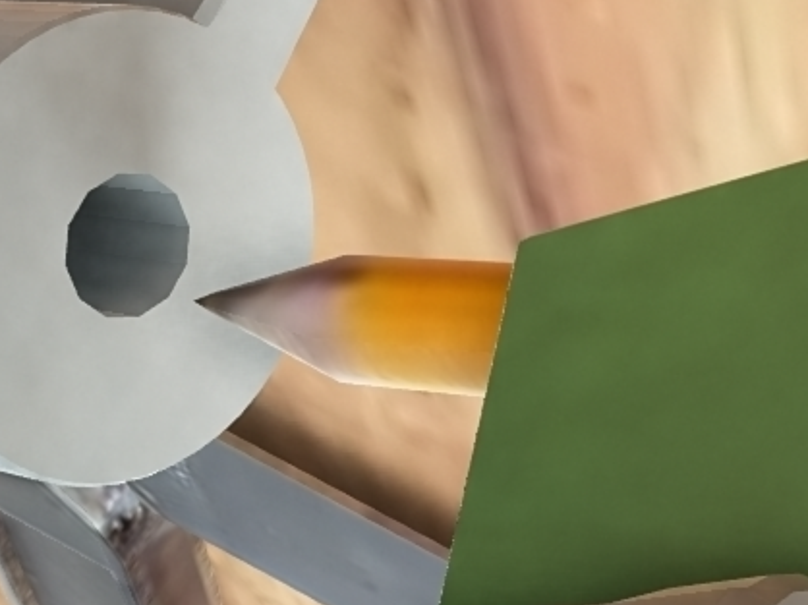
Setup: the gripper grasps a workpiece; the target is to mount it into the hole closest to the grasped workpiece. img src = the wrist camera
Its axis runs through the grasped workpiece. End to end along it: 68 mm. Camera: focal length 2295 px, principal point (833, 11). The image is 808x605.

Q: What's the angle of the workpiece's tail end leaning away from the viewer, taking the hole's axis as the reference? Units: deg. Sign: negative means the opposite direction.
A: 2
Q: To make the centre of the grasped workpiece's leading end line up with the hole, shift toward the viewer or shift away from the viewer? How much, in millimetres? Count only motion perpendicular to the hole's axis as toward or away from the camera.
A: toward, 2.0 mm
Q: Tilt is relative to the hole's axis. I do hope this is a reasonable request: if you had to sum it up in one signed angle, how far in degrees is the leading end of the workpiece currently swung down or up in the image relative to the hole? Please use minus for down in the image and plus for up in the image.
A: -3°
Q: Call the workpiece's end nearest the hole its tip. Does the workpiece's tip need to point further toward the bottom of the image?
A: No
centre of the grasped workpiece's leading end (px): (193, 301)
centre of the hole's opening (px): (128, 245)
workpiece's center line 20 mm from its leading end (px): (441, 319)
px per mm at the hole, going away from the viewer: 14.2
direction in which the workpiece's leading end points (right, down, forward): [-0.82, 0.02, 0.57]
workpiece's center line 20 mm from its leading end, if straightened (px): (430, 337)
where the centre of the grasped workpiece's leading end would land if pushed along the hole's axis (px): (148, 294)
